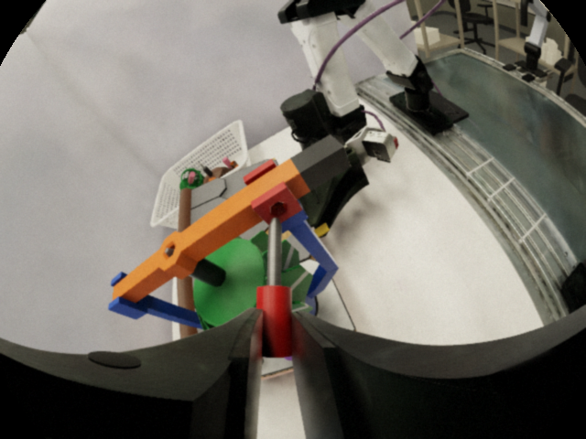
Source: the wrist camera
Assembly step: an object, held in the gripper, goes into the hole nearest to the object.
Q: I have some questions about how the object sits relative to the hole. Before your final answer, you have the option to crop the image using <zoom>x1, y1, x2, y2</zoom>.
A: <zoom>230, 190, 330, 290</zoom>
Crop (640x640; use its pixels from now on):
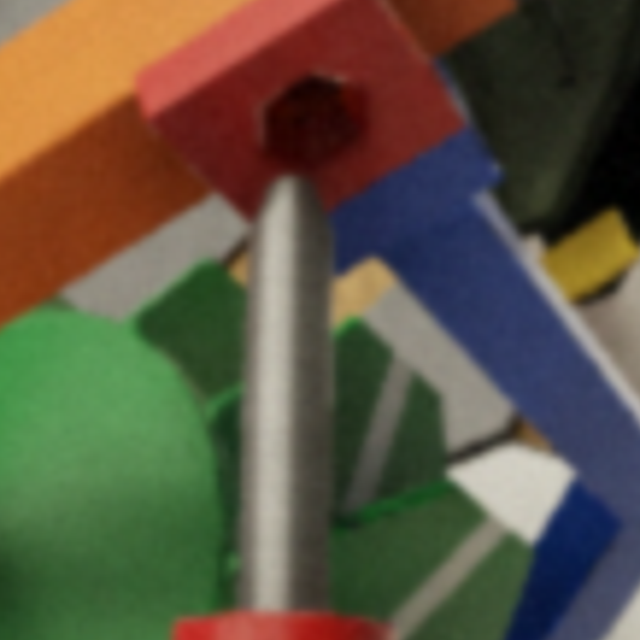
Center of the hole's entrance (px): [312, 123]
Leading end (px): [292, 184]
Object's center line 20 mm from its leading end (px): [286, 452]
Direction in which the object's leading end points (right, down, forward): [-0.01, -0.90, 0.44]
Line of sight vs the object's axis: 64°
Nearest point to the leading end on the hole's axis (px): [323, 148]
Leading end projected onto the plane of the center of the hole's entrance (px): [282, 159]
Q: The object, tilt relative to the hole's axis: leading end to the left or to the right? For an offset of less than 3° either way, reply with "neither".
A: Right
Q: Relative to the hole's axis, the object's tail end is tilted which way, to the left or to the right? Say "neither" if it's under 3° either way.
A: Left
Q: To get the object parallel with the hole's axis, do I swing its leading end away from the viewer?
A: Yes
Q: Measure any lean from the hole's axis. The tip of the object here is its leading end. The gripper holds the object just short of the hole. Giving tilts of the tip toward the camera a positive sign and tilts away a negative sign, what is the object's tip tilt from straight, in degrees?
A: +13°
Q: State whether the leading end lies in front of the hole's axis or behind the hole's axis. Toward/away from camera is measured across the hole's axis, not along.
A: Behind
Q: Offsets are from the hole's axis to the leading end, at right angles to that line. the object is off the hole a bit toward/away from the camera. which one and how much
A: away, 2 mm
